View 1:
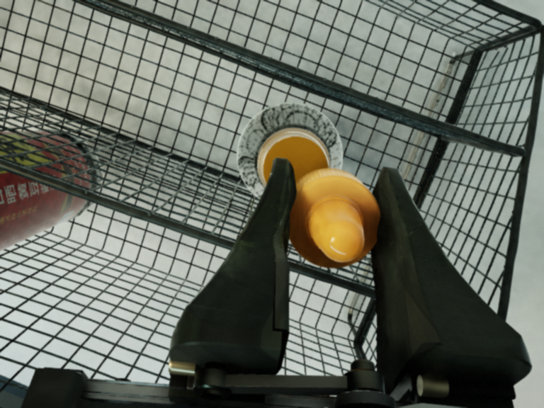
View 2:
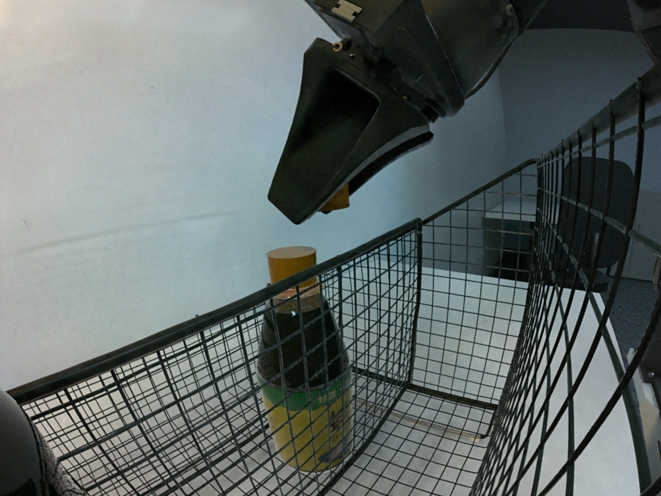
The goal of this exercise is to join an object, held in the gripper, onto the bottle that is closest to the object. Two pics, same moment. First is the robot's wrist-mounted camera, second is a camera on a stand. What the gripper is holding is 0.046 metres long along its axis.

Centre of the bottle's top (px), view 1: [295, 169]
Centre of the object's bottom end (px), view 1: [328, 211]
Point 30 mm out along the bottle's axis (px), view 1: [299, 178]
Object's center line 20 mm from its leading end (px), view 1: [334, 223]
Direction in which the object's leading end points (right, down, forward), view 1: [0.03, -0.17, 0.99]
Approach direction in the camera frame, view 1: [0.00, -0.17, 0.99]
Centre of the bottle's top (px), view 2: [291, 251]
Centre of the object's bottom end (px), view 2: [319, 208]
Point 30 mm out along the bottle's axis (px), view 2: [286, 191]
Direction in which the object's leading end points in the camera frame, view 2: [0.06, 0.97, 0.25]
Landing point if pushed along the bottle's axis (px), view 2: [322, 246]
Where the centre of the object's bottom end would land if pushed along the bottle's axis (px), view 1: [322, 202]
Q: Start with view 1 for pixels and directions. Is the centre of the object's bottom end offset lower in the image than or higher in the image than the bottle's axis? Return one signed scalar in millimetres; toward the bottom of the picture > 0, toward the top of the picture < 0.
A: 13
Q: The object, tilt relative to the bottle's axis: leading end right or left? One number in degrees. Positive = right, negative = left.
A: 1
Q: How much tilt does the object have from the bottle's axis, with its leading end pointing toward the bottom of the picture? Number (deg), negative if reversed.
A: 0
